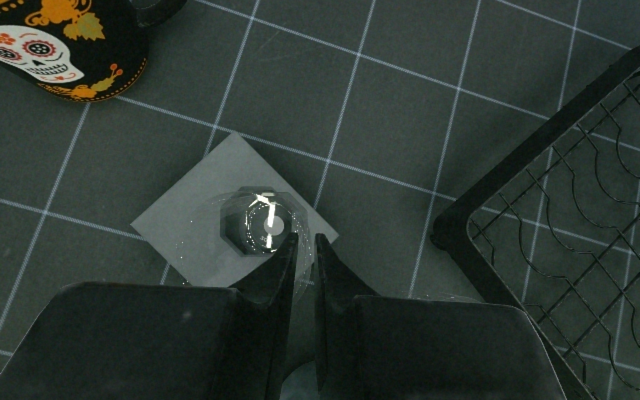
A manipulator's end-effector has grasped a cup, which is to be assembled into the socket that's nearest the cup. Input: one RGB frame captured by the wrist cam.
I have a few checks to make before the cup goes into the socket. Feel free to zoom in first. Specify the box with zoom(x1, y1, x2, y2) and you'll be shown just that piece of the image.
zoom(180, 140, 370, 330)
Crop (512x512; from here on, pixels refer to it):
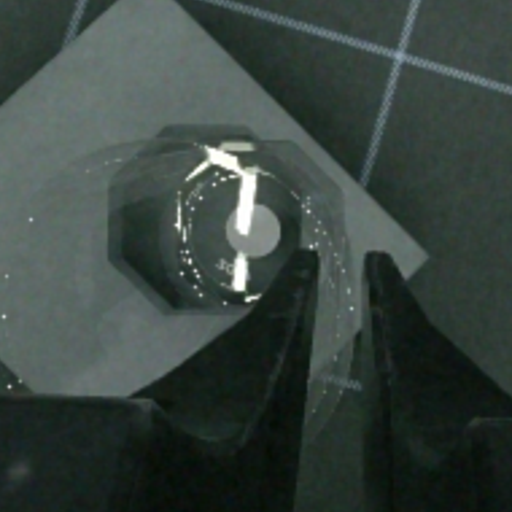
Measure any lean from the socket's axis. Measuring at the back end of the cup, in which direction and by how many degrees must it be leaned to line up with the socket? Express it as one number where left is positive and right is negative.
-11°
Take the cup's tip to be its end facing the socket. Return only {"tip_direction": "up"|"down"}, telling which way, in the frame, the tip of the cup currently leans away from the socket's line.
{"tip_direction": "up"}
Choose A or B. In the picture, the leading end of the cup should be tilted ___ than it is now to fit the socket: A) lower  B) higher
A
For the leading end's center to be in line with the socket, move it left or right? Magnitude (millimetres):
Left, 14.6 mm
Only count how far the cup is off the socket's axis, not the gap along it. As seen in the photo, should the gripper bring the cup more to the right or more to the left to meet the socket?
It should bring it more to the left.
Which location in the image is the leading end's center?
(259, 224)
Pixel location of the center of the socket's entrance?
(206, 218)
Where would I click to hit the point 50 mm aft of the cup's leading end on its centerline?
(204, 284)
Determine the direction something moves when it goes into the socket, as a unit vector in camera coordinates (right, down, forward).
[-0.12, 0.09, 0.99]
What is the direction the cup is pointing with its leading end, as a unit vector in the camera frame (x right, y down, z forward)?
[0.07, -0.16, 0.98]
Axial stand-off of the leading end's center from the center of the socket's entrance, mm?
Can't tell exactly from nearly end-on: probably 4 to 28 mm. A look from the side would settle it.
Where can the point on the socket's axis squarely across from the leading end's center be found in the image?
(202, 217)
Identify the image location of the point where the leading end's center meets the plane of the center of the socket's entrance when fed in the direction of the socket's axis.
(260, 225)
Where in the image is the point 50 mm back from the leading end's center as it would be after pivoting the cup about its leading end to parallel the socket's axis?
(253, 220)
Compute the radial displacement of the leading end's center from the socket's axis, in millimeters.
14.7 mm
